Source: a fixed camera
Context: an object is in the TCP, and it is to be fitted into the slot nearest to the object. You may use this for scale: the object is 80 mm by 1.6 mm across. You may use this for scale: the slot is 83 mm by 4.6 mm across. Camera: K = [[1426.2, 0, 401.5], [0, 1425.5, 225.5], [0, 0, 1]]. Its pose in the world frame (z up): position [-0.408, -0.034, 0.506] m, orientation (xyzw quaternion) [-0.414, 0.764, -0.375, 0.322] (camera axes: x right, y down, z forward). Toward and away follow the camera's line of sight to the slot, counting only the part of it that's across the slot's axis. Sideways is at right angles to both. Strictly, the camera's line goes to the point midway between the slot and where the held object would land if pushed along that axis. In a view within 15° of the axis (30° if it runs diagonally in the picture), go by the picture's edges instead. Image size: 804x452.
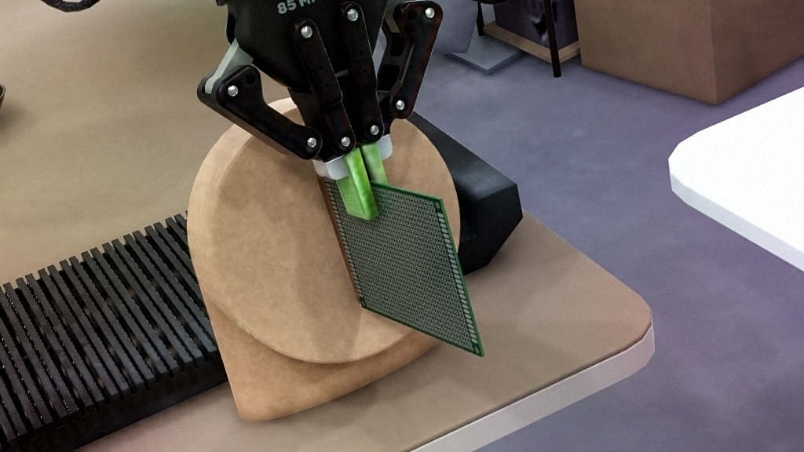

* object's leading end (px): (343, 239)
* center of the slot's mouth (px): (339, 232)
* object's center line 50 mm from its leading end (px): (388, 254)
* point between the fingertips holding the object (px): (371, 215)
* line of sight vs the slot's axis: 21 degrees
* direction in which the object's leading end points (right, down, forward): [-0.49, -0.15, 0.86]
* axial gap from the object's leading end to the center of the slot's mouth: 5 mm
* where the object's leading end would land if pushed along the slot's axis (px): (339, 237)
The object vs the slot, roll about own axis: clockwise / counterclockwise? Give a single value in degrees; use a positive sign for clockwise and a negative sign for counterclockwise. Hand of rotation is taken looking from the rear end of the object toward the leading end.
1
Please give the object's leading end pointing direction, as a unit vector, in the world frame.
[0.97, 0.11, -0.23]
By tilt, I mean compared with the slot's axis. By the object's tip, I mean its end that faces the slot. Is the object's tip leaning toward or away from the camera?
It's leaning toward the camera.
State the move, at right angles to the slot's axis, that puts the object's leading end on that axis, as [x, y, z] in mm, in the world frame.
[0.8, -0.6, 2.6]
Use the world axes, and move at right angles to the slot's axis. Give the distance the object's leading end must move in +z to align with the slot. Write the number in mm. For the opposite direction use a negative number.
3
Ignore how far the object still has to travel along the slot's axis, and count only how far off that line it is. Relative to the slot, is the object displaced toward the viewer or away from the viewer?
Away from the viewer
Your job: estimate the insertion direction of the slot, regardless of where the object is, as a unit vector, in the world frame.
[0.96, 0.00, -0.30]
